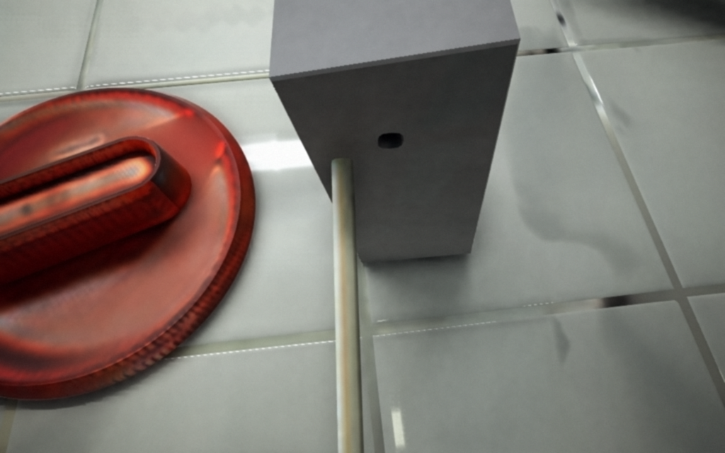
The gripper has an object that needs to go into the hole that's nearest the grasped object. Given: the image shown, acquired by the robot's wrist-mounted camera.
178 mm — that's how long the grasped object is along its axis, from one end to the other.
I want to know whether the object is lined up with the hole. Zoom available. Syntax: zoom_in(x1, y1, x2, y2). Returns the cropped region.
zoom_in(210, 60, 460, 310)
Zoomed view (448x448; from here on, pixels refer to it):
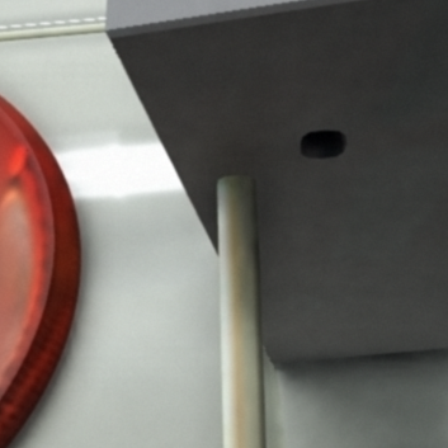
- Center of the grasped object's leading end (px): (237, 185)
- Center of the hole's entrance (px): (323, 144)
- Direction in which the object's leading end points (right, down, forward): [-0.04, -0.94, 0.35]
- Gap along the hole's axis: 3 mm
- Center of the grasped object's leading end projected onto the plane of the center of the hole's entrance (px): (236, 164)
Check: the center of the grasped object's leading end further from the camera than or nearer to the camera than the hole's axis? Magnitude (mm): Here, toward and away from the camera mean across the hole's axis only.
Further, 3 mm
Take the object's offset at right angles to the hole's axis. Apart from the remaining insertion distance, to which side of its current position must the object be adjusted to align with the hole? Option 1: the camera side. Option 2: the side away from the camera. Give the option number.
1
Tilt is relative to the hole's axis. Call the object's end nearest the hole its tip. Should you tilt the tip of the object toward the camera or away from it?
away
